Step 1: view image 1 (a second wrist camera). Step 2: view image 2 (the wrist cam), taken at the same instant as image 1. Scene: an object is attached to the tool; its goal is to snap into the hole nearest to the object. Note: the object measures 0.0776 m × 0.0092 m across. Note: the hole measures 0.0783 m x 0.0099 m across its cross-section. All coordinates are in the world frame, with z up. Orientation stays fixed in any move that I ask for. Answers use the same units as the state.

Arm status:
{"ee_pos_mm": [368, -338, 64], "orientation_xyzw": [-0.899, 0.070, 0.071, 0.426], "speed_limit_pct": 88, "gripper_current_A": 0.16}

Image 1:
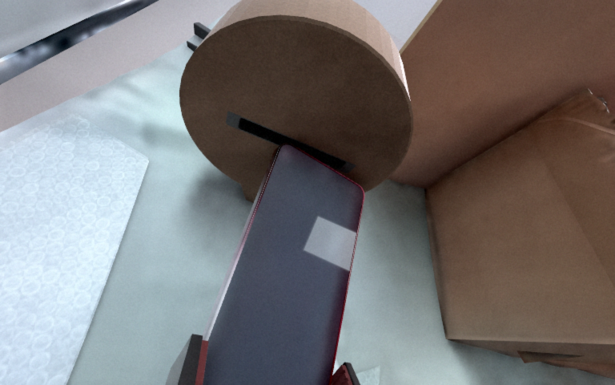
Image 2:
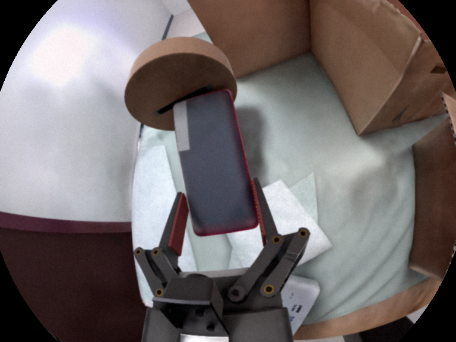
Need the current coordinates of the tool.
[368, -338, 64]

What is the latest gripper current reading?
0.16 A

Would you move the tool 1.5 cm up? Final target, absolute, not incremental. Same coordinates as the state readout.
[368, -338, 79]
